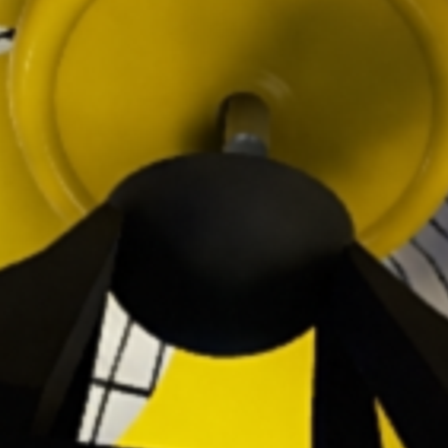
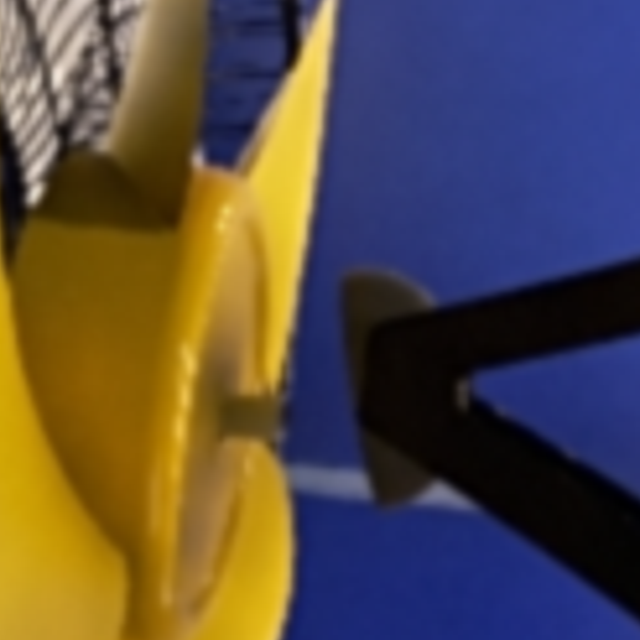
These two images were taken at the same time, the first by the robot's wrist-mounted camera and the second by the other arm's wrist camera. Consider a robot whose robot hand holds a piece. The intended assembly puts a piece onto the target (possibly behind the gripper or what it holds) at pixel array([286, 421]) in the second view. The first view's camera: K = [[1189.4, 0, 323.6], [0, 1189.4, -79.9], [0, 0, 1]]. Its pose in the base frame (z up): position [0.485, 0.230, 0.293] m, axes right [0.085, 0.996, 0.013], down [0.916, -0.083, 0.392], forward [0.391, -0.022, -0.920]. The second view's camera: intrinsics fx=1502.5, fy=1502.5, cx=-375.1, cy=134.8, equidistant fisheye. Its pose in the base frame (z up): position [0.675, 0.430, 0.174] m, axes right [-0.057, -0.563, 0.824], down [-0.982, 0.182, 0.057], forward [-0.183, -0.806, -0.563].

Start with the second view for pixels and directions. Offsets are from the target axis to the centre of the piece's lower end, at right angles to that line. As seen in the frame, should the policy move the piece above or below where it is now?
Below
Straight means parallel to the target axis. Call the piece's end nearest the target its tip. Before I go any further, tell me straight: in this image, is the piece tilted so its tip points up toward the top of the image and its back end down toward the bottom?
No
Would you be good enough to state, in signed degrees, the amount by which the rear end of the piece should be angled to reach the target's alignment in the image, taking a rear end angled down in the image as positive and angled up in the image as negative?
+16°
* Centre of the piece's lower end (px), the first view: (227, 234)
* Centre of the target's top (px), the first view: (245, 155)
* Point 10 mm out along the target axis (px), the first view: (242, 194)
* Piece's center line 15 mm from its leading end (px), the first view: (217, 327)
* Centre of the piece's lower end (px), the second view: (365, 390)
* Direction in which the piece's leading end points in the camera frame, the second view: [-0.81, 0.23, 0.54]
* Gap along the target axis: 12 mm
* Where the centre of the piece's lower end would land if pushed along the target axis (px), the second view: (292, 383)
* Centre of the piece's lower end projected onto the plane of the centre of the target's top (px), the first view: (232, 185)
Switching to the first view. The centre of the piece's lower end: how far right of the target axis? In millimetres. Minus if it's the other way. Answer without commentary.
-2
